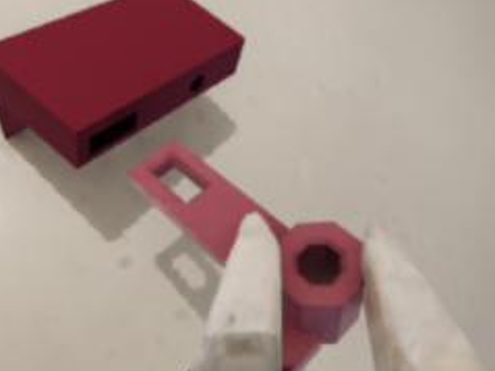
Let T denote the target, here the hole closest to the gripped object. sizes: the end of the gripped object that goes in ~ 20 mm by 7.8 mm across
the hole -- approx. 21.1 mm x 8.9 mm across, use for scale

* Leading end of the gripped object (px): [153, 162]
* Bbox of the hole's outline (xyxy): [89, 110, 137, 155]
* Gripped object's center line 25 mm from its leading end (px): [202, 203]
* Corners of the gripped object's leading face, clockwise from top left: [126, 172], [174, 137], [178, 152], [133, 186]
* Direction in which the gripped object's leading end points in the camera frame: [-0.71, -0.55, 0.45]
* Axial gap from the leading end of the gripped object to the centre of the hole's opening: 1.8 cm
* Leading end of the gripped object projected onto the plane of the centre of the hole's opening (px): [115, 130]
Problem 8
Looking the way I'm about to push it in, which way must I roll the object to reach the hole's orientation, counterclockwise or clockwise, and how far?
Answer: Clockwise, 14°.
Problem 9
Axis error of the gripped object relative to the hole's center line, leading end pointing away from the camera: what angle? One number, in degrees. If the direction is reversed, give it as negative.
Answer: 15
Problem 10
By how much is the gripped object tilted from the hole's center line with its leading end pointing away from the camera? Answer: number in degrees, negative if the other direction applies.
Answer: 15
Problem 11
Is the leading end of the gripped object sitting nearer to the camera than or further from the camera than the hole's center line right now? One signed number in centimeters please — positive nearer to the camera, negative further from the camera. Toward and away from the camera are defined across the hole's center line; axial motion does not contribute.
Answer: 0.0
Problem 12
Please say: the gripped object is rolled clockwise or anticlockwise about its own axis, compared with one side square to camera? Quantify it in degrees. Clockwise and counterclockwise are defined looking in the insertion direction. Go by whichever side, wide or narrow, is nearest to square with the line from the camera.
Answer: 19° clockwise
